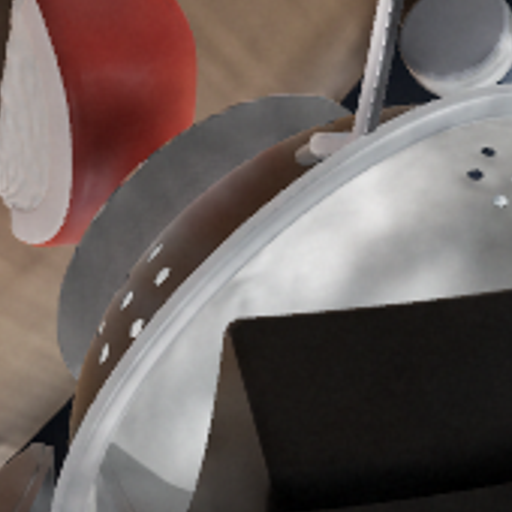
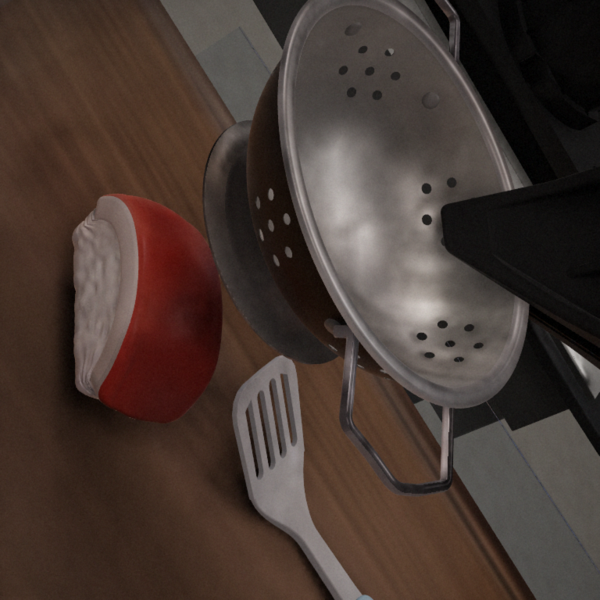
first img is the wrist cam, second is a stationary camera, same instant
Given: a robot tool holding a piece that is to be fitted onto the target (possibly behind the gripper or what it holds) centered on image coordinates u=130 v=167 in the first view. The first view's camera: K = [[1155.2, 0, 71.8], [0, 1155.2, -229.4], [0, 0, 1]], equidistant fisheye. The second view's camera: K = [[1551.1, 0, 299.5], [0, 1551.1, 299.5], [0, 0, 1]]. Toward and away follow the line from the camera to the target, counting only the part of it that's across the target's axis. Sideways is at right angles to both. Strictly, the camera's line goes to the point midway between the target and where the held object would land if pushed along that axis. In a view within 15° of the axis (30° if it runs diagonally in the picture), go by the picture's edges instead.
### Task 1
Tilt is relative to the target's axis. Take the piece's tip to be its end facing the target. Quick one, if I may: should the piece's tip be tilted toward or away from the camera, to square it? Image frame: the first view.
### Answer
Toward
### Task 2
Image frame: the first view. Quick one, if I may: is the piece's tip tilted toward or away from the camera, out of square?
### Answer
Away
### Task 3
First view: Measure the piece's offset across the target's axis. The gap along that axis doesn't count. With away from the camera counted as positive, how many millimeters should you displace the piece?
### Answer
3 mm
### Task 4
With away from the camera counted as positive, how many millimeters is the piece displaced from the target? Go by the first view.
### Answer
-3 mm
